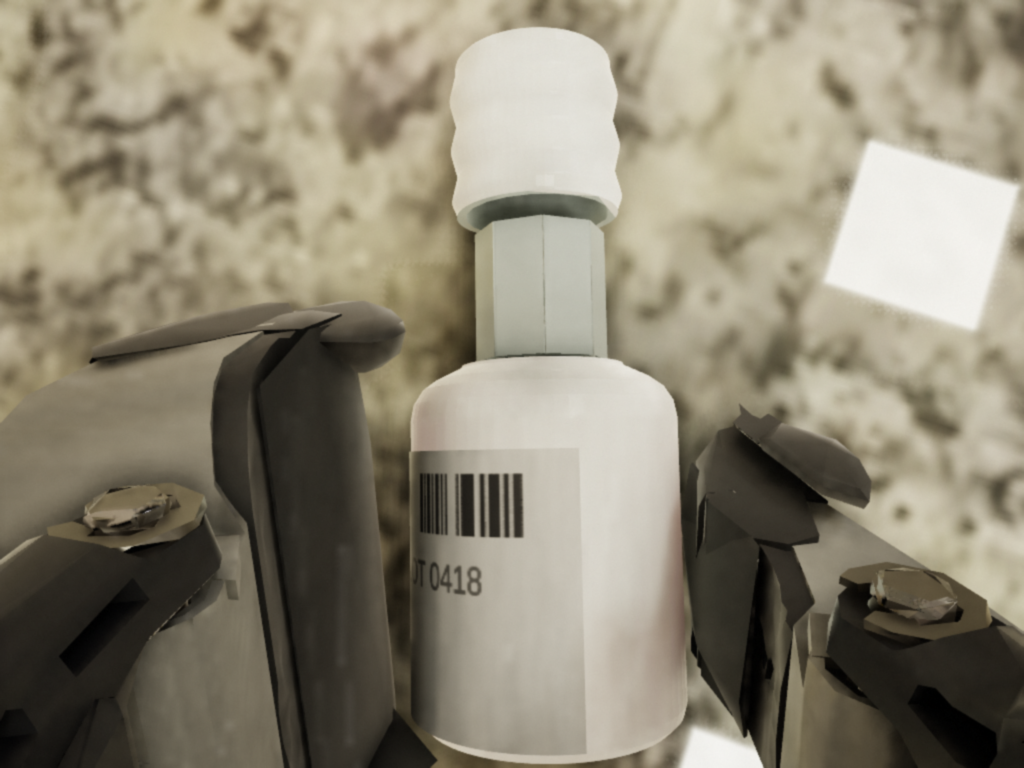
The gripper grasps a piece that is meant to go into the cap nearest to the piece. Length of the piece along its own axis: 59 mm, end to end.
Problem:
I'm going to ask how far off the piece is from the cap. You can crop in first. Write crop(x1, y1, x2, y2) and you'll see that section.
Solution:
crop(310, 158, 920, 768)
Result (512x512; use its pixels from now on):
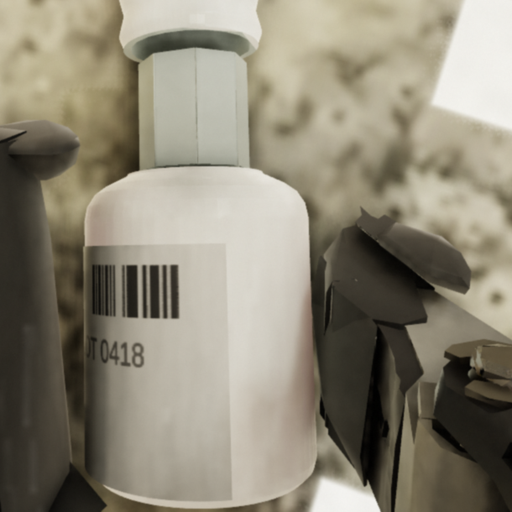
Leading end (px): [192, 64]
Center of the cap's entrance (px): [190, 49]
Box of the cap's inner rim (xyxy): [131, 29, 251, 65]
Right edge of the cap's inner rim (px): [251, 46]
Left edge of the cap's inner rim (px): [130, 51]
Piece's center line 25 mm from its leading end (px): [196, 231]
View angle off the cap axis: 73°
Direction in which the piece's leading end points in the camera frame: [-0.02, -1.00, 0.09]
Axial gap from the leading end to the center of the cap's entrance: 1.7 mm
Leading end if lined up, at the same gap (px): [191, 60]
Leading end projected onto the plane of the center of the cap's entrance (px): [192, 52]
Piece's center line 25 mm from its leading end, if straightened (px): [197, 231]

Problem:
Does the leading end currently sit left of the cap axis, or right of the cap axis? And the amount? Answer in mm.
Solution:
0.2 mm right

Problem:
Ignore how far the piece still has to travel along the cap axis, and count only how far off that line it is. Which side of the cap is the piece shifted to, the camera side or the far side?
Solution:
The far side, 1.8 mm.

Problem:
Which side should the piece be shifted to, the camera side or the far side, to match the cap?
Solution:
The camera side, 1.8 mm.

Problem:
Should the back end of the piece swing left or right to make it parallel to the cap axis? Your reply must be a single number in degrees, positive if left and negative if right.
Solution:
-1

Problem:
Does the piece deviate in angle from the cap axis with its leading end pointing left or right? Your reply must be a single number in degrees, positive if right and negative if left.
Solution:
1
